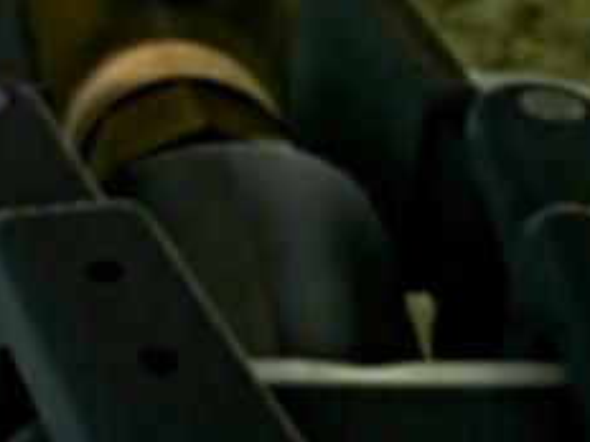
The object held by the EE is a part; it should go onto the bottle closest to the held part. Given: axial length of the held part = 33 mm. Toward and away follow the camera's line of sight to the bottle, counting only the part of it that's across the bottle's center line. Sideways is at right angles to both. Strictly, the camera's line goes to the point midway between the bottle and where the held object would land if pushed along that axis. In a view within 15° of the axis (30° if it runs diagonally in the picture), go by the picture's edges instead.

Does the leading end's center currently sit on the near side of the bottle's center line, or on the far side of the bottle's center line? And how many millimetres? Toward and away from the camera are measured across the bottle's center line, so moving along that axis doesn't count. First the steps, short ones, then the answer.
Leading end at (211, 245), bottle at (211, 250)
Gap along the axis ≈ 10.8 mm
Pushed straight on, it lands at (199, 214)
Its miss has a component of 37.5 px to the near side
Scale that way ≈ 9.72 px/mm
Offset = 37.5 / 9.72 = 3.9 mm
Answer: 3.9 mm to the near side
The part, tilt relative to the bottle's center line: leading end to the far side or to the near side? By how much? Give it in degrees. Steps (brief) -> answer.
Leading end at (211, 245)
10 mm back along its center line: (230, 335)
If it were straight, that would be at (223, 278)
The difference has a component of 62.9 px to the far side
At about 11.12 px/mm, that's 62.9 / 11.12 = 5.7 mm
Its rear end leans asin(5.7 / 10) = 35° that way, so its leading end points to the near side
Answer: 35 degrees to the near side
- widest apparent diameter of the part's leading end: 331 px
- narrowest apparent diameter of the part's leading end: 204 px
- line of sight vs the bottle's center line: 18 degrees
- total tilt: 35 degrees
